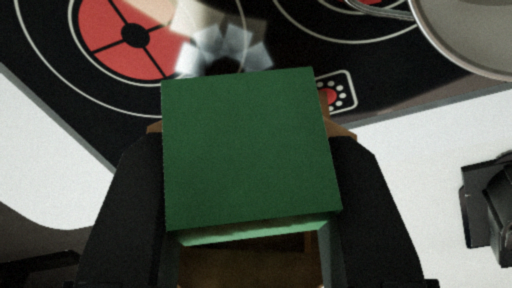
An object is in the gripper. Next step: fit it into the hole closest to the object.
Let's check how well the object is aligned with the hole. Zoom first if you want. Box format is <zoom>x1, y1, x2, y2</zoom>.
<zoom>160, 50, 380, 270</zoom>
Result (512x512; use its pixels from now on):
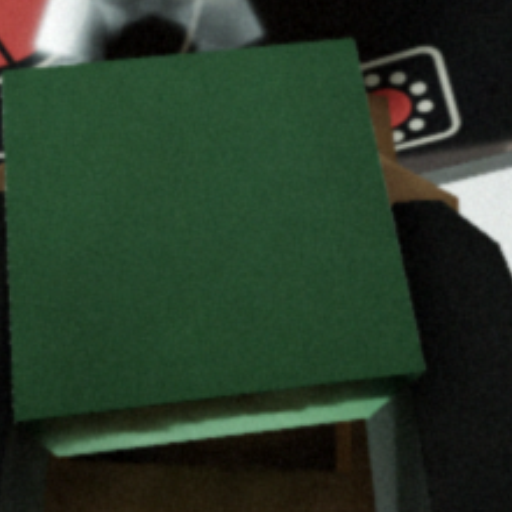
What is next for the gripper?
Twist the object 9.6 degrees clockwise, as seen from its rear end. Then guide it straight in.
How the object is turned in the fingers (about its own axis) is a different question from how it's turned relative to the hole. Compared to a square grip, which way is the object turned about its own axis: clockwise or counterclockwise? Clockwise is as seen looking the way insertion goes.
Counterclockwise
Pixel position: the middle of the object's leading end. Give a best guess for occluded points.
[199, 288]
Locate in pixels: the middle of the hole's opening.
[207, 323]
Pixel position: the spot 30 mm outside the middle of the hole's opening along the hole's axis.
[205, 253]
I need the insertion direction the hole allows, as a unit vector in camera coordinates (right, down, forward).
[-0.01, 0.38, 0.93]
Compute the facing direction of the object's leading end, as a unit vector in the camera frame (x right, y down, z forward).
[-0.03, 0.37, 0.93]
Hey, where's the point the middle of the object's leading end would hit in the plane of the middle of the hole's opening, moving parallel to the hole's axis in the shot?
[201, 322]
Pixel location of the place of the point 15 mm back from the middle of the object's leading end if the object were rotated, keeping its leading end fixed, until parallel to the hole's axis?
[197, 248]
